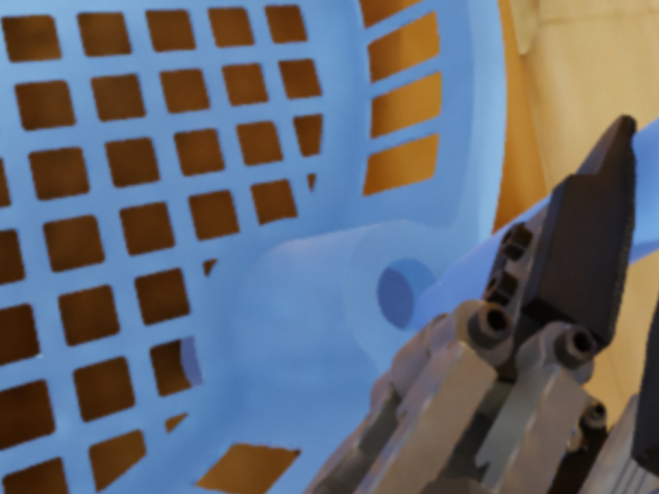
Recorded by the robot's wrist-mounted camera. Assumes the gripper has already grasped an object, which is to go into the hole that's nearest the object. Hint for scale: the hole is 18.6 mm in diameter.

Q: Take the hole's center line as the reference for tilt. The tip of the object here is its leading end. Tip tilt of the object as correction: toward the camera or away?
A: As correction, the tip should be tilted 7° toward the camera.
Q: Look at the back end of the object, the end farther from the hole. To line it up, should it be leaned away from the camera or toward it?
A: Away
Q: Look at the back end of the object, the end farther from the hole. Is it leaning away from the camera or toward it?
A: Toward it
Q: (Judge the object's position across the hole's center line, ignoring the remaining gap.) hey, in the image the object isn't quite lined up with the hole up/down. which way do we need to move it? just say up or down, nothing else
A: up
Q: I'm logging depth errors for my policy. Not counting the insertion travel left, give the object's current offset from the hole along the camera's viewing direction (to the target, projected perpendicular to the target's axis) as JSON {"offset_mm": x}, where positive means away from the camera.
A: {"offset_mm": 6.5}
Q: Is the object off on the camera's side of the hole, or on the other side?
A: the other side
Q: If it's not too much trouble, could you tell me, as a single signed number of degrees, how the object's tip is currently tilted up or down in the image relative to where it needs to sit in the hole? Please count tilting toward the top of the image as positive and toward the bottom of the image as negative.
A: -9°
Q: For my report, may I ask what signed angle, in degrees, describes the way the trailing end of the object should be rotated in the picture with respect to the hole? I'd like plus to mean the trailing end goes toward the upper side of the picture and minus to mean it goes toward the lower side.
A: -9°
